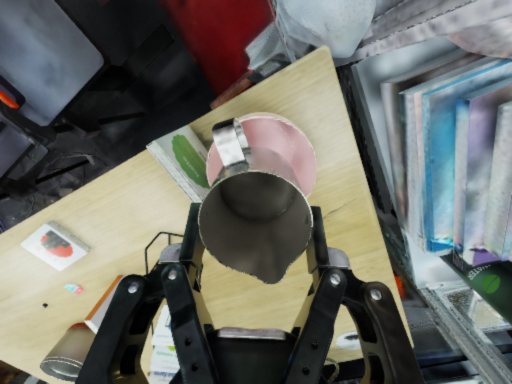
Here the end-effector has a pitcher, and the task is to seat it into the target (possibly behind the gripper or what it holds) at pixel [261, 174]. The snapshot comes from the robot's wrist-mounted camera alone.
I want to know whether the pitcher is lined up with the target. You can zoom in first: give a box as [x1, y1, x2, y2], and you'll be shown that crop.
[140, 80, 380, 320]
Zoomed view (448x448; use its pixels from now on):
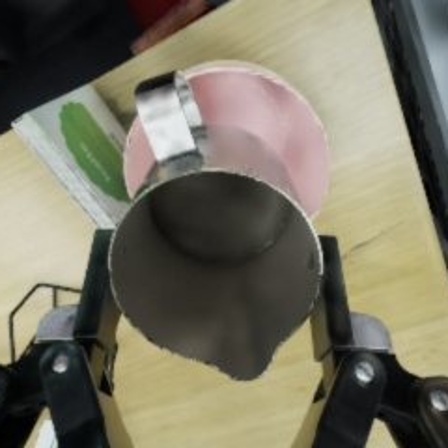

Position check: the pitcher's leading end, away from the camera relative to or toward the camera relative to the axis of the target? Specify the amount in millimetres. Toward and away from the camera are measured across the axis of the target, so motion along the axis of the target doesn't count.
0 mm
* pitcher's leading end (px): (218, 198)

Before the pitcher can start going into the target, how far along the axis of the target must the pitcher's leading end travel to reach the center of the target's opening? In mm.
Can't tell exactly at this size: probably 14 to 38 mm. A closer look would settle it.
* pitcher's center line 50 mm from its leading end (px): (216, 234)
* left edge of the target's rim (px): (126, 172)
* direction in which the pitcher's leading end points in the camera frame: [0.02, -0.32, 0.95]
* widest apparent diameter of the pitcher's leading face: 145 px
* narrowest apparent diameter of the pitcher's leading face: 139 px

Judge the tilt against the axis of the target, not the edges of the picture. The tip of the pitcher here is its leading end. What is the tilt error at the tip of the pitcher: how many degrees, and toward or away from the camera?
9.0° away from the camera
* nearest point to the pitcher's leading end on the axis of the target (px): (225, 199)
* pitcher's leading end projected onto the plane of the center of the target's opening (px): (220, 175)
